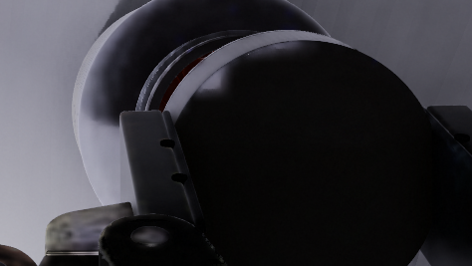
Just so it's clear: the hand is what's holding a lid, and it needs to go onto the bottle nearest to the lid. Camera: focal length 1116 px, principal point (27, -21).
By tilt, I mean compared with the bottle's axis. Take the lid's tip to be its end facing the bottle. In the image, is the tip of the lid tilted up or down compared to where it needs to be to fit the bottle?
up
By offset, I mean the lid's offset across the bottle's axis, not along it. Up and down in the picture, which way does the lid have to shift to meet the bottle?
Up
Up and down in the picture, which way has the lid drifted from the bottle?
Down
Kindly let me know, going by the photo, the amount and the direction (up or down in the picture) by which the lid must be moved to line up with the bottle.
Up, 2.1 mm
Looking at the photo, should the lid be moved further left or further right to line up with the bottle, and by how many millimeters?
Further left, 1.5 mm
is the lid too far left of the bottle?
no
